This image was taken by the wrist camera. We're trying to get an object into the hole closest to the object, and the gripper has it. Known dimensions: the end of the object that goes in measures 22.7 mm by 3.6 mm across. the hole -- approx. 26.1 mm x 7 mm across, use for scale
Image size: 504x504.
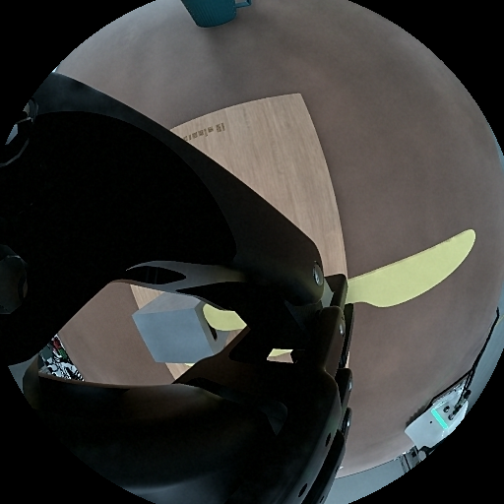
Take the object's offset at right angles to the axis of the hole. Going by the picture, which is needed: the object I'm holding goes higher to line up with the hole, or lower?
lower

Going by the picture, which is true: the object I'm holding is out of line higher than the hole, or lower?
higher

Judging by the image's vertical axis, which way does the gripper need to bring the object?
Down

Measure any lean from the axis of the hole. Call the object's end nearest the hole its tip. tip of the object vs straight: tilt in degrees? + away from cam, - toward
+15.6°

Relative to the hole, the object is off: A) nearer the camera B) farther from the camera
A

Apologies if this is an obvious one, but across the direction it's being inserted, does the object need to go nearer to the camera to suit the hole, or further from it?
further

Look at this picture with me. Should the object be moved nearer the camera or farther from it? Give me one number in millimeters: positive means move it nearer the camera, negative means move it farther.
-8.3 mm
